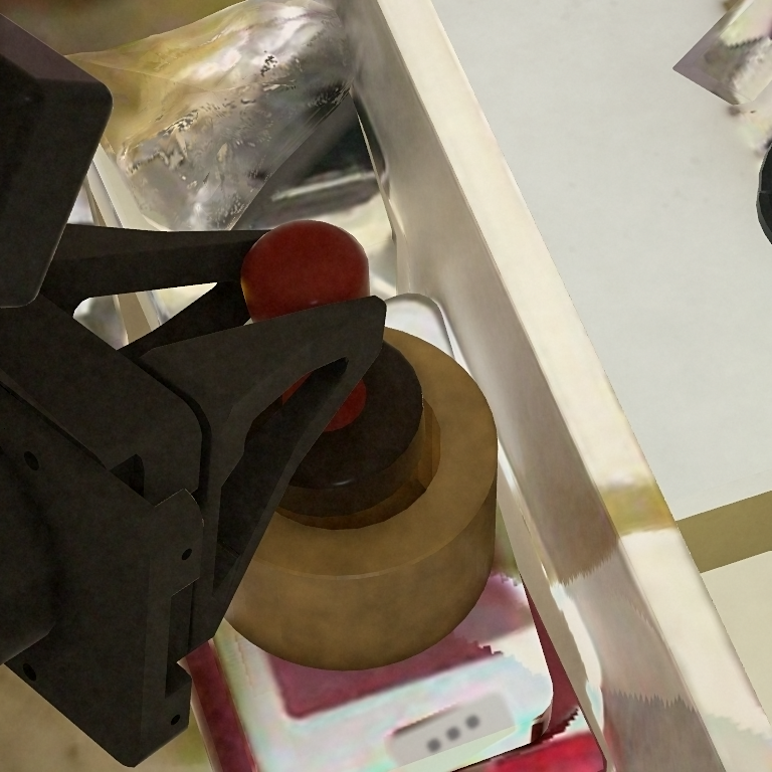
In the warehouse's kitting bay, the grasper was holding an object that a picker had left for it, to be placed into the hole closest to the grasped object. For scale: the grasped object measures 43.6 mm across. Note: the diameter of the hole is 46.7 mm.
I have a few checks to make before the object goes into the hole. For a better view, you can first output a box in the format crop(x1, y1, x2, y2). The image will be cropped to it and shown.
crop(110, 200, 570, 660)
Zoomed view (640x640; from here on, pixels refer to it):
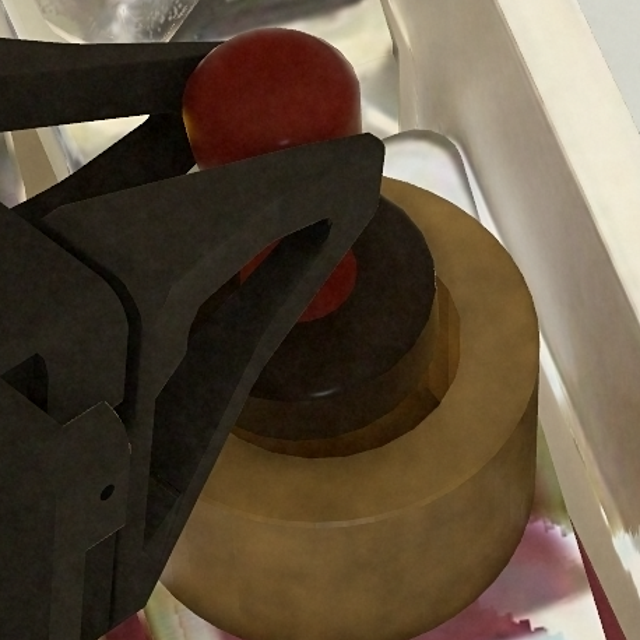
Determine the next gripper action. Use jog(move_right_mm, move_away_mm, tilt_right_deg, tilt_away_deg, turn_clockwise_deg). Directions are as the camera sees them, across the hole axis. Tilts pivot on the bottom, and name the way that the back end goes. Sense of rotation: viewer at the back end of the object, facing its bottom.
jog(2.3, 1.3, 3, 2, 0)
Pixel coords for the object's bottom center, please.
(307, 329)
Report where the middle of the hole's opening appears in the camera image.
(321, 340)
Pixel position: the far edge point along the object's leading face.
(300, 219)
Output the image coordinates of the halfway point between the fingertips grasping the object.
(309, 122)
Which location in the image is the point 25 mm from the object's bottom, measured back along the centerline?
(294, 245)
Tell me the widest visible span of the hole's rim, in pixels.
282
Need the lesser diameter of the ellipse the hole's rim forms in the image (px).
230
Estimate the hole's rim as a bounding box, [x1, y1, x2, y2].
[180, 227, 462, 458]
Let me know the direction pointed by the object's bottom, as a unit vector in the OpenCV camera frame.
[0.07, 0.55, 0.83]
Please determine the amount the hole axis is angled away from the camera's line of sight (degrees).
35
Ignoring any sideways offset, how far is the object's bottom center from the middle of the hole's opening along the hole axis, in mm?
5.2 mm
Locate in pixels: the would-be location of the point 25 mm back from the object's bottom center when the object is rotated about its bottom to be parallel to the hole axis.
(301, 239)
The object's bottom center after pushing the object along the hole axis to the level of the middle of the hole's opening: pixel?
(308, 347)
